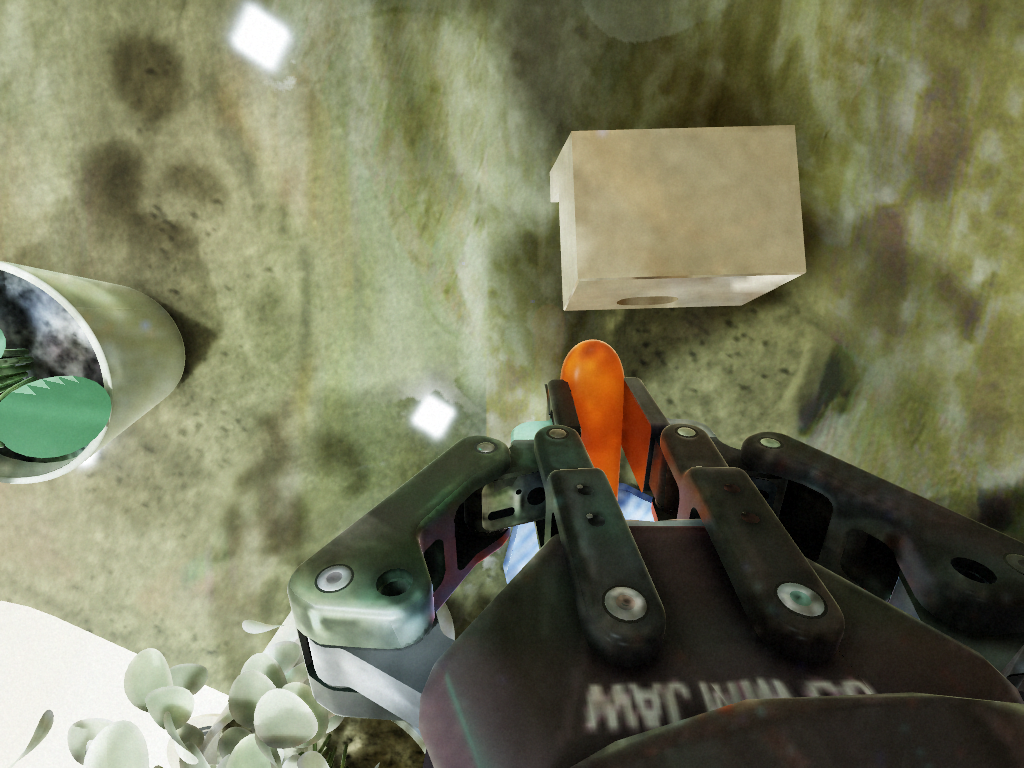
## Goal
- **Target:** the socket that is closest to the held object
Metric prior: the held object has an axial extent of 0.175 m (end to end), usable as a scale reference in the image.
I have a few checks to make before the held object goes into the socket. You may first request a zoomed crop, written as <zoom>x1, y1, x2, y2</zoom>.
<zoom>430, 230, 730, 530</zoom>
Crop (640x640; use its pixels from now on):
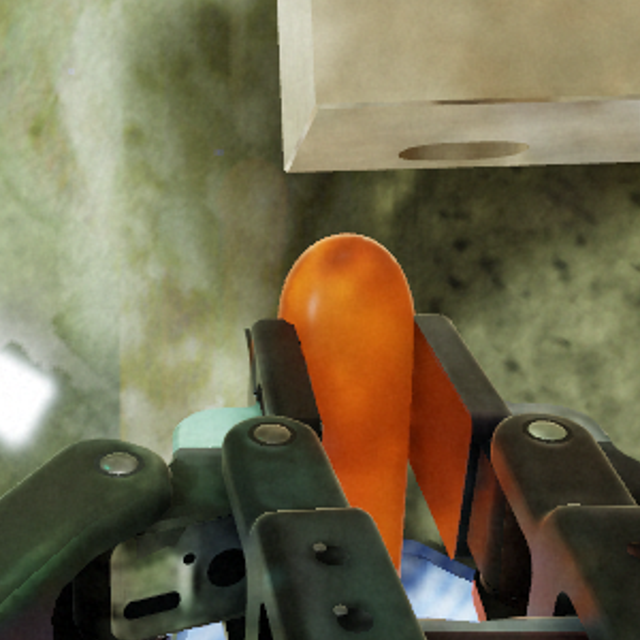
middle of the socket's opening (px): (463, 151)
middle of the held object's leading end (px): (344, 233)
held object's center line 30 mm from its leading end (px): (351, 422)
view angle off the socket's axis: 77 degrees
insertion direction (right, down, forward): [-0.03, -1.00, 0.08]
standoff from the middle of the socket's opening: 1.59 cm
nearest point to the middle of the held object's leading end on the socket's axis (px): (467, 242)
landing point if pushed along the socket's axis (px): (340, 135)
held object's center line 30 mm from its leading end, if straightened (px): (353, 423)
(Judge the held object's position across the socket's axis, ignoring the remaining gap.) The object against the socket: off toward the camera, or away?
toward the camera
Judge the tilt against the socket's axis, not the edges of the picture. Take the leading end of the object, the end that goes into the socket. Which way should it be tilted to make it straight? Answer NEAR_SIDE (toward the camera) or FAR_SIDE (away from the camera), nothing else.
FAR_SIDE
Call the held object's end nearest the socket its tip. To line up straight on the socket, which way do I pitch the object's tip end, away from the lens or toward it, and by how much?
Away from the lens, 5°
